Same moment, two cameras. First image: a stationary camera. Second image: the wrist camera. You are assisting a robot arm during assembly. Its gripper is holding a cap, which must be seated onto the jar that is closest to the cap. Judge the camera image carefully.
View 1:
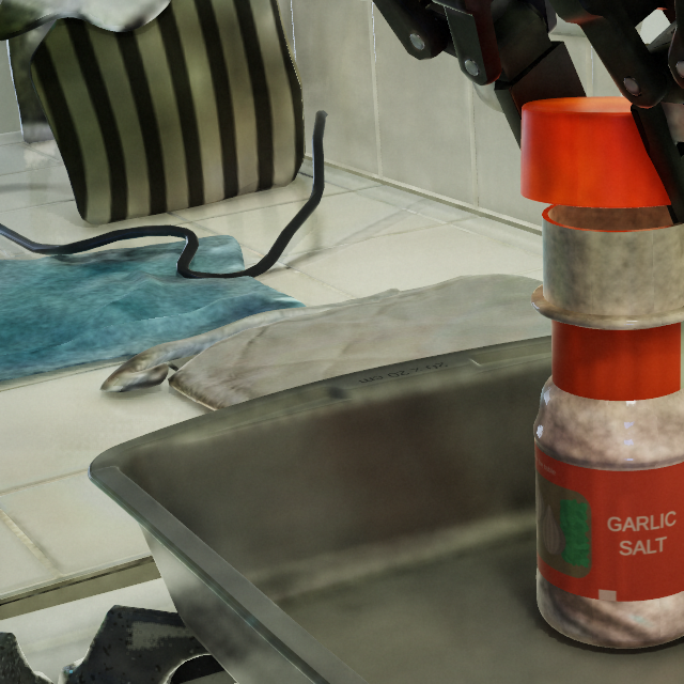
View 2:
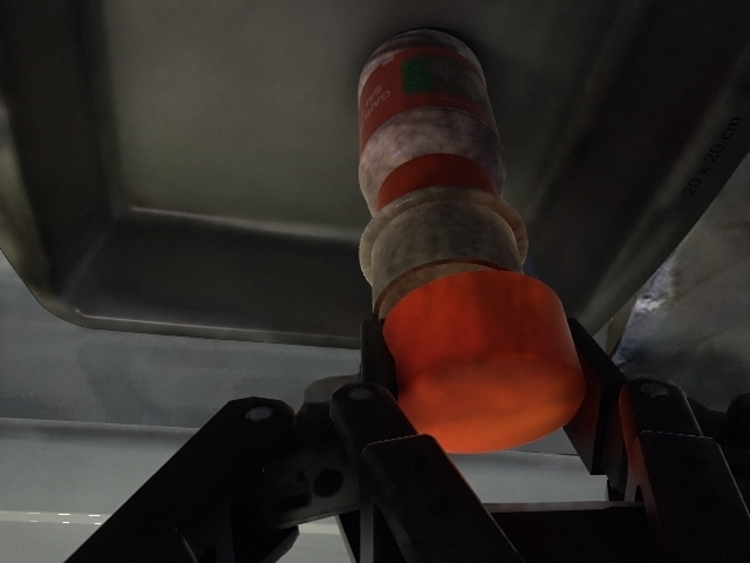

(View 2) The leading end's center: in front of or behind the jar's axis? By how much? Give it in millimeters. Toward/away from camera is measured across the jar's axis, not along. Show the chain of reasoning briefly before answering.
View 2: leading end at x=471, y=328, jar at x=451, y=316
View 1: leading end at x=607, y=194, jar at x=619, y=211
Let g be the gap along the axis, d the offset away from view 2's camera, and s the offset to the right in view 2
s ≈ 4.3 mm
In view 2 it looks 3.6 mm out along the axis: 0.75 g + 0.66 d - 0.01 s = 3.6
In view 1 it looks 4.2 mm out along the axis: 0.97 g + 0.21 d + 0.13 s = 4.2
Solving: g = 3.4 mm, d = 1.7 mm
Final answer: Behind, 1.7 mm
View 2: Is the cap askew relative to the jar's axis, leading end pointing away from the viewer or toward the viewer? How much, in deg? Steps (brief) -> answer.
Leading end at x=471, y=328
20 mm back along its center line: x=485, y=401
If it were straight, that would be at x=484, y=396
The difference has a component of 5.1 px away from the viewer
At about 2.6 px/mm, that's 5.1 / 2.6 = 2.0 mm
Its tail end leans asin(2.0 / 20) = 6° that way, so its leading end points toward the viewer
Final answer: Toward, 6°
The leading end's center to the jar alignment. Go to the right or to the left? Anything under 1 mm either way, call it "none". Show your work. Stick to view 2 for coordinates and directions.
Leading end at x=471, y=328, jar at x=451, y=316
Gap along the axis ≈ 3.4 mm
Pushed straight on, it lands at x=470, y=317
Its miss has a component of 17.8 px to the right
Scale that way ≈ 4.12 px/mm
Offset = 17.8 / 4.12 = 4.3 mm
Final answer: Left
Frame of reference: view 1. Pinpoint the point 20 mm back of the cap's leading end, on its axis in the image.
x=610, y=114
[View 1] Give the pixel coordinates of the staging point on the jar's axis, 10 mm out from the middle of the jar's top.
x=619, y=171
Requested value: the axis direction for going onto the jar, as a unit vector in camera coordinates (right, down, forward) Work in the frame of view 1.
[0.07, 0.95, 0.31]
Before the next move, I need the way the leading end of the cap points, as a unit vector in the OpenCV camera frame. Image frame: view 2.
[-0.06, -0.77, 0.64]
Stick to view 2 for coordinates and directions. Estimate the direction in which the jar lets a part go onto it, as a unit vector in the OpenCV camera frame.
[-0.03, -0.70, 0.71]
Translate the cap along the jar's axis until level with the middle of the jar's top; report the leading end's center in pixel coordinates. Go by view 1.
x=608, y=208
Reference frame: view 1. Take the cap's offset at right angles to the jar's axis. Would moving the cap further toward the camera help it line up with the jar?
Yes
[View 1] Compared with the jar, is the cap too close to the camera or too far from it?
Too far
